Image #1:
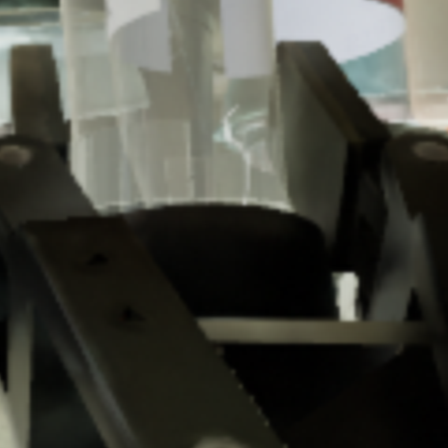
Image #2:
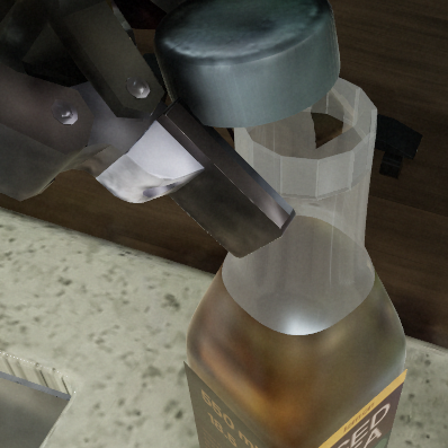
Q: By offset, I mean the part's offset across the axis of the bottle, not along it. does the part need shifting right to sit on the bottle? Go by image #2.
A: yes
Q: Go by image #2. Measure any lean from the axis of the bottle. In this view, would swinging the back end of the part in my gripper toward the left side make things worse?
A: Yes
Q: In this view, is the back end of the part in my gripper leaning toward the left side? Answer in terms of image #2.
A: Yes
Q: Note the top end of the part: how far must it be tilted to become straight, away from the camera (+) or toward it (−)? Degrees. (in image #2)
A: -6°
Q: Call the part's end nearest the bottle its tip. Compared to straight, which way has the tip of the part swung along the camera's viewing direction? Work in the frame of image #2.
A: Toward the camera
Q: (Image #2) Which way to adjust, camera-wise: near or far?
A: Near.
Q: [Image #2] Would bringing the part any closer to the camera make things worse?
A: No
